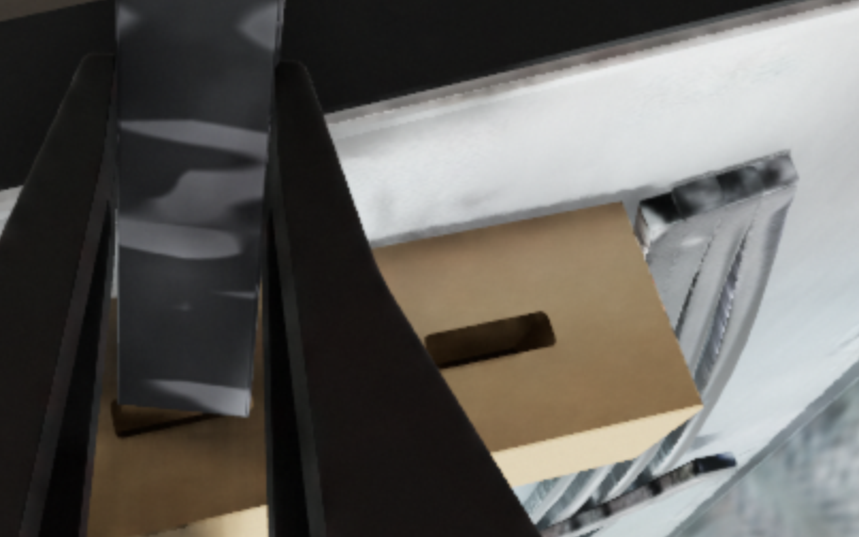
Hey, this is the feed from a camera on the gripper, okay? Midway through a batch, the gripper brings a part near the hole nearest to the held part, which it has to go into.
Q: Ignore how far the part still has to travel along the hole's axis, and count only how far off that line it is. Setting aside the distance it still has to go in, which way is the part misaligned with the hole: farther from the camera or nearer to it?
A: Nearer

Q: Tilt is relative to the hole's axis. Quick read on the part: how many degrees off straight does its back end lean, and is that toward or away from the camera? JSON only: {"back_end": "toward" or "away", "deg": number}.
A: {"back_end": "away", "deg": 23.5}

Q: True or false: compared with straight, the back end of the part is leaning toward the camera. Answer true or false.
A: false

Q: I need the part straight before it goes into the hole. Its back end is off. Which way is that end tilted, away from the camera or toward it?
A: Away from the camera.

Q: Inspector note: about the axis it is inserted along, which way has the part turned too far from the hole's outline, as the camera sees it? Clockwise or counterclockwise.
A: clockwise

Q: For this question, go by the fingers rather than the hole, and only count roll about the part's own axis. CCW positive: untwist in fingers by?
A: +5.8°

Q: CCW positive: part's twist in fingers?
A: -5.8°

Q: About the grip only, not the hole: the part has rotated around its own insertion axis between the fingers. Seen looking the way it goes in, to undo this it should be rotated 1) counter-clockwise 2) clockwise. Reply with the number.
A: 1
